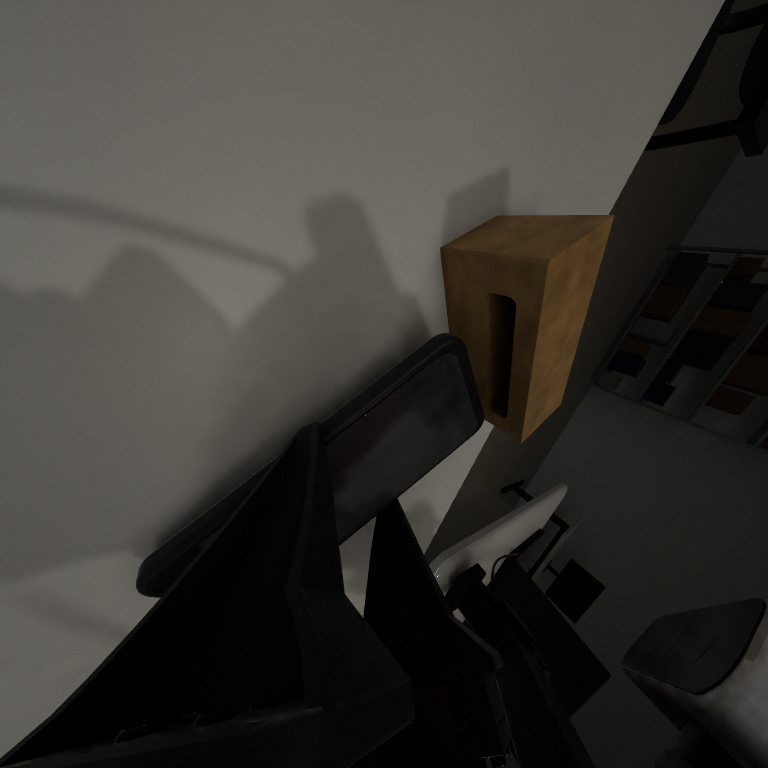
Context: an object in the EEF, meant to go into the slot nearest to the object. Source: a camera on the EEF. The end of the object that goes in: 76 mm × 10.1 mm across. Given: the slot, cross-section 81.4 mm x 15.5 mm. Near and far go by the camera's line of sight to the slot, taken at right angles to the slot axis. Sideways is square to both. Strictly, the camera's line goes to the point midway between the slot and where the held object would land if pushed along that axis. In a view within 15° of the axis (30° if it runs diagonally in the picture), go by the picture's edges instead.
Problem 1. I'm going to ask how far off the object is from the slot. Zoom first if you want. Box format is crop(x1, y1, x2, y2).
crop(230, 180, 610, 560)
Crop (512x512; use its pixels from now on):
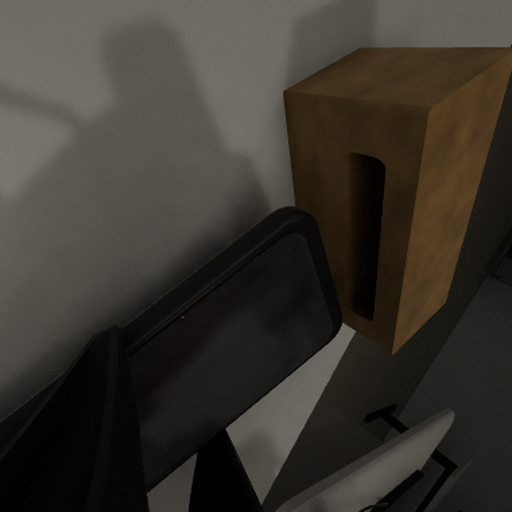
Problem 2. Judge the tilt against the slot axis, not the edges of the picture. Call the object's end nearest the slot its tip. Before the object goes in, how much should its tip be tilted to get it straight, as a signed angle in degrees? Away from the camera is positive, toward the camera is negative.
+12°
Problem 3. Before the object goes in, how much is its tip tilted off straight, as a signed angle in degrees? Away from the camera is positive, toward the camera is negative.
-12°
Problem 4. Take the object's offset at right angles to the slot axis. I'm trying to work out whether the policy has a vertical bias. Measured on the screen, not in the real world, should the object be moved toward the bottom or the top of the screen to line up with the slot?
Bottom
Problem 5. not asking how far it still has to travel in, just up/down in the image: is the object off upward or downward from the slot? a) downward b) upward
b
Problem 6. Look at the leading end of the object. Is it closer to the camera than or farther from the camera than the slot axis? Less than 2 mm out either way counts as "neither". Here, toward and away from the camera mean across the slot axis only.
neither
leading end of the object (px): (326, 270)
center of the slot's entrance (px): (360, 250)
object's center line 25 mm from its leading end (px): (276, 311)
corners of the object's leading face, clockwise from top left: (299, 203), (318, 213), (346, 322), (331, 310)
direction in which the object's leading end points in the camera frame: [0.79, -0.61, 0.09]
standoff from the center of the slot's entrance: 17.7 mm
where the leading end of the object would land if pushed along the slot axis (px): (356, 246)
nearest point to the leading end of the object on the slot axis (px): (330, 274)
